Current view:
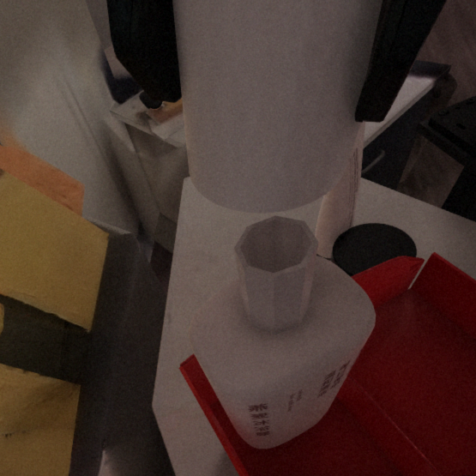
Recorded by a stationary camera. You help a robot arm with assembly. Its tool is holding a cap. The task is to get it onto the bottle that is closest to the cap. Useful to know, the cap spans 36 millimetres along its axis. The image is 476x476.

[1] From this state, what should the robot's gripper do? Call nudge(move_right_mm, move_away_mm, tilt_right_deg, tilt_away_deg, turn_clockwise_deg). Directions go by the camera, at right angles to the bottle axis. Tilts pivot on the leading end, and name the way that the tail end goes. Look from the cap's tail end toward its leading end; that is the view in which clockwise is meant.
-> nudge(1.8, 7.7, -7, -1, 0)
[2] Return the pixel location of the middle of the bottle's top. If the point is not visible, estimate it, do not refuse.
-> [274, 245]
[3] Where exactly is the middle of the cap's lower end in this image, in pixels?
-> [264, 159]
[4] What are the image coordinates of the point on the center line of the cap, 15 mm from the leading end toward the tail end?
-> [275, 53]
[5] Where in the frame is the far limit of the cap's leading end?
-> [263, 116]
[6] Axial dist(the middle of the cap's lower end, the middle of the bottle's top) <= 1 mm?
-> No
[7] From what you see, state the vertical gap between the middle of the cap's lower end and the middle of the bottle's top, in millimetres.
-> 31 mm
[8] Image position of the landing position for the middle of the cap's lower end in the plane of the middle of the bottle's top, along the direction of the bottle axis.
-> [267, 269]
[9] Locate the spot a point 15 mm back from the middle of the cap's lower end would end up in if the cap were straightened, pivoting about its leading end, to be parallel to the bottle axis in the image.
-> [260, 57]
